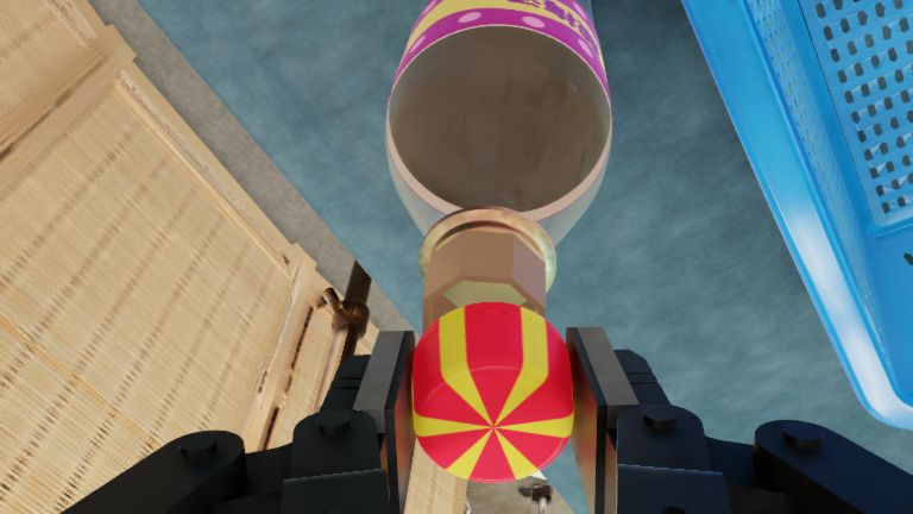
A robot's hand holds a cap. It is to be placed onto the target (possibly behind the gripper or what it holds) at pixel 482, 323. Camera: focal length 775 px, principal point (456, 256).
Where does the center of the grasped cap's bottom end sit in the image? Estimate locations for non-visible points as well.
(490, 367)
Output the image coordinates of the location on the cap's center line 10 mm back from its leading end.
(492, 399)
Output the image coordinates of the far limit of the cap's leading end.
(487, 428)
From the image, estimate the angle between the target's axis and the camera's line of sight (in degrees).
43
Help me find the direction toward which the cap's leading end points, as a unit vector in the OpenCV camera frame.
[0.01, -0.47, 0.88]
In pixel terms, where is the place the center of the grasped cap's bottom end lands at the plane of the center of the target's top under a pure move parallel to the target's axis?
(491, 349)
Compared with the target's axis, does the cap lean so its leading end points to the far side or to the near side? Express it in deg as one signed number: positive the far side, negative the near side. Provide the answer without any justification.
10
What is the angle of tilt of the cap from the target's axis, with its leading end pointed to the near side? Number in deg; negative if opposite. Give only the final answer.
-10
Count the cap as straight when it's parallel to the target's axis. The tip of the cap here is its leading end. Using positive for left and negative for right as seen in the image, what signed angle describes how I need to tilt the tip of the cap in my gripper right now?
-4°
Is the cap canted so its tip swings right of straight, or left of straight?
Left
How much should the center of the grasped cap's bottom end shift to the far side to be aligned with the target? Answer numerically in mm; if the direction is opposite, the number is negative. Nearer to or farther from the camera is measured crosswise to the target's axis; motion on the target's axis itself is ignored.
-7
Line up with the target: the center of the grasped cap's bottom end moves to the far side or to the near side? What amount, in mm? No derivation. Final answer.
7 mm to the near side
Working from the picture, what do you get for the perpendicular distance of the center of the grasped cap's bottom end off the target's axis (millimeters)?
8
